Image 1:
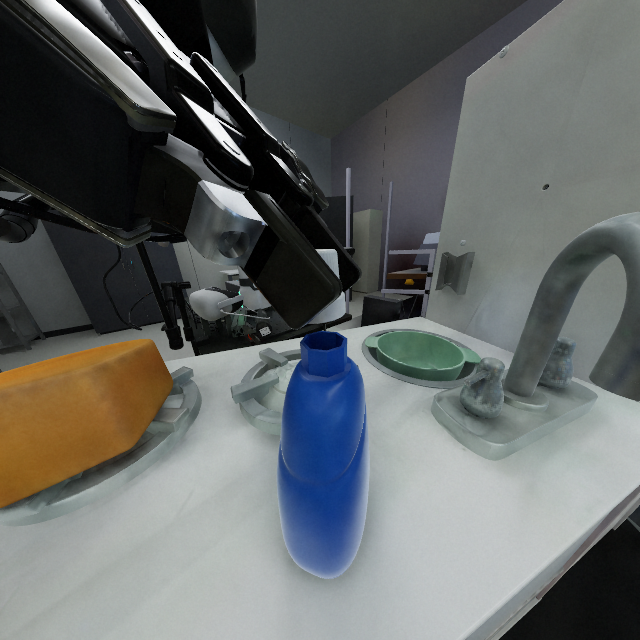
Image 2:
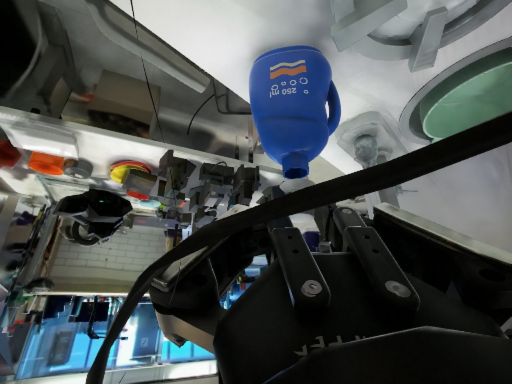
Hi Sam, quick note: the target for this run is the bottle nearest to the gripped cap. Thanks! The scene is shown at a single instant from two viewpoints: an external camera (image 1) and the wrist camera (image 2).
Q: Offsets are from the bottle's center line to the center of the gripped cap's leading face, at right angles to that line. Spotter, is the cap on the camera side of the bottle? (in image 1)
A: No
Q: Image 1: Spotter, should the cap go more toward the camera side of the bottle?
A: Yes
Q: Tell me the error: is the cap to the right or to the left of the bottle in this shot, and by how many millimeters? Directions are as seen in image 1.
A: To the left, 3.7 millimeters
